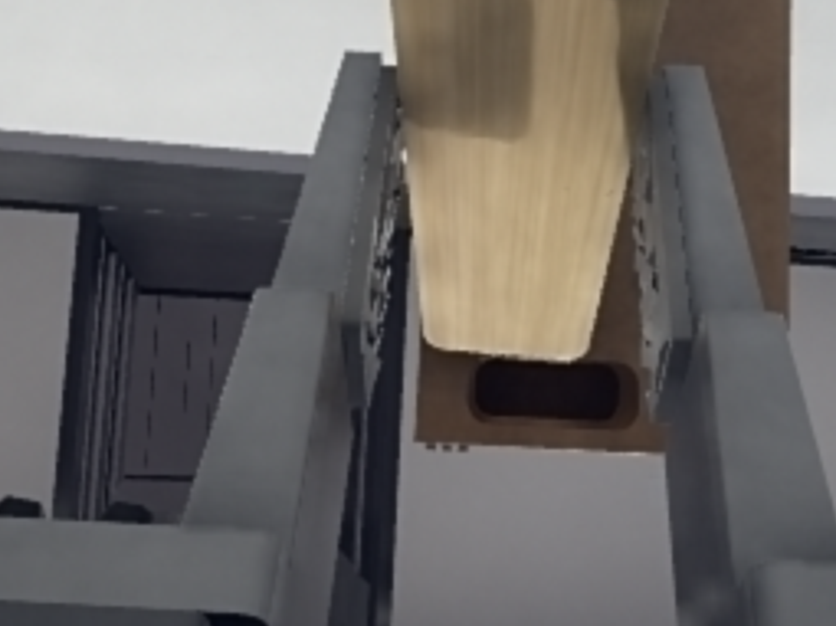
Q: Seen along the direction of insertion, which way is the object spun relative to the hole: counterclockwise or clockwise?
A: It's spun clockwise.
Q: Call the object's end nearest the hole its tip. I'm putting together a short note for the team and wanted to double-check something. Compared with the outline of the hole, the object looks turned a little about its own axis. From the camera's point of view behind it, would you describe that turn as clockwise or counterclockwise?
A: Clockwise
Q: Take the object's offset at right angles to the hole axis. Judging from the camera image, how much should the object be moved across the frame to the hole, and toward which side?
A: 8.2 mm toward the right
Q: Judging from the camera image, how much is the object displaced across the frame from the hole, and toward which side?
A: 8.2 mm toward the left
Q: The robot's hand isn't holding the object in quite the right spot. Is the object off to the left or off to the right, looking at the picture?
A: It's off to the left.
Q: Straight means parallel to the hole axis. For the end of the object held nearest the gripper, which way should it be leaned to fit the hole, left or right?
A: left
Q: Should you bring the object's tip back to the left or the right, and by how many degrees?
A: The right, 1.9°
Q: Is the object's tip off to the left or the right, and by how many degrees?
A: The left, 1.9°
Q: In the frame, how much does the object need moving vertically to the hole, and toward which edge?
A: 10.7 mm, toward the bottom edge
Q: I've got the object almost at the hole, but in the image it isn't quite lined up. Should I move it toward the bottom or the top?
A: bottom
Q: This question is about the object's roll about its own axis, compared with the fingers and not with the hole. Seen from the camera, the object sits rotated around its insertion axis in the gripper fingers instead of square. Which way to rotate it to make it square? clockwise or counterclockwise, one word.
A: counterclockwise
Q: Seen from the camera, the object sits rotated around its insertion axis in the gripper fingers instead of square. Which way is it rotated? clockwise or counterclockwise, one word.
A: clockwise
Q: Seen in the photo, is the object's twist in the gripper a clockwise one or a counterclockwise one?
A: It's a clockwise twist.
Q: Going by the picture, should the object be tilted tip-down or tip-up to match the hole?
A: tip-up
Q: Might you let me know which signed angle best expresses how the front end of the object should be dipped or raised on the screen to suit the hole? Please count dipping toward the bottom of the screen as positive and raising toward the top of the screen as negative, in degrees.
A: -21.4°
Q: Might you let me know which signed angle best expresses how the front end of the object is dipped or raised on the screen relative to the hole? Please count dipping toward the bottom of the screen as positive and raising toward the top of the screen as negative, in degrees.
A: +21.4°
